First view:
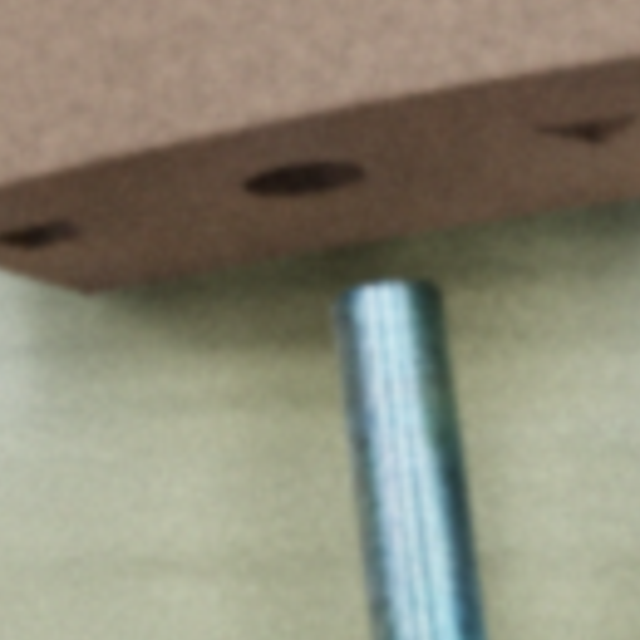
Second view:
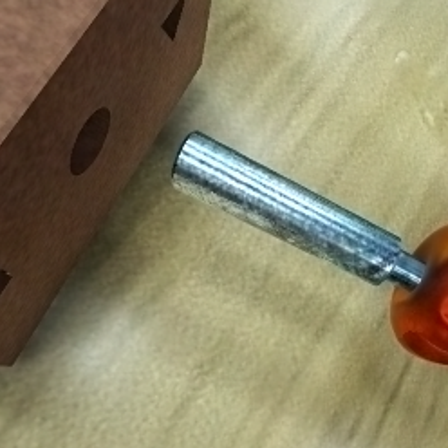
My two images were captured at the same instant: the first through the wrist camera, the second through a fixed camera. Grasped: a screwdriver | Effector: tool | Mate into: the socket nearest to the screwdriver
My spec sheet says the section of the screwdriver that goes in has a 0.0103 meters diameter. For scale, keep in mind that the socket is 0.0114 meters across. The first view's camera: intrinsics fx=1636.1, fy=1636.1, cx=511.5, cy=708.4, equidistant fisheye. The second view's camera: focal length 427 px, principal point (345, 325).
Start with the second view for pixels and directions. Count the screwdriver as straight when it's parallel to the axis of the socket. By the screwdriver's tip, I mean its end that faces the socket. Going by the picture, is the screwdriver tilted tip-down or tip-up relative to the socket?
tip-down
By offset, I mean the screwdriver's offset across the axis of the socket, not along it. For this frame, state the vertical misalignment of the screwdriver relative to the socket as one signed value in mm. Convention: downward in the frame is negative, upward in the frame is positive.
+5.2 mm
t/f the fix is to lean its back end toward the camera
false
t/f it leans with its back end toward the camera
true
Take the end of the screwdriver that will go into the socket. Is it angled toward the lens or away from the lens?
Away from the lens
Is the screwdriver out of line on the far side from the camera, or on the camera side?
On the far side from the camera, 3.6 mm.
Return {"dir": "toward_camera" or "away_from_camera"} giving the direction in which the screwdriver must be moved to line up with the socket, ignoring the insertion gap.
{"dir": "toward_camera"}
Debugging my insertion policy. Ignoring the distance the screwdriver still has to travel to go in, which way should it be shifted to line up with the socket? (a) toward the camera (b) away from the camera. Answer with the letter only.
a
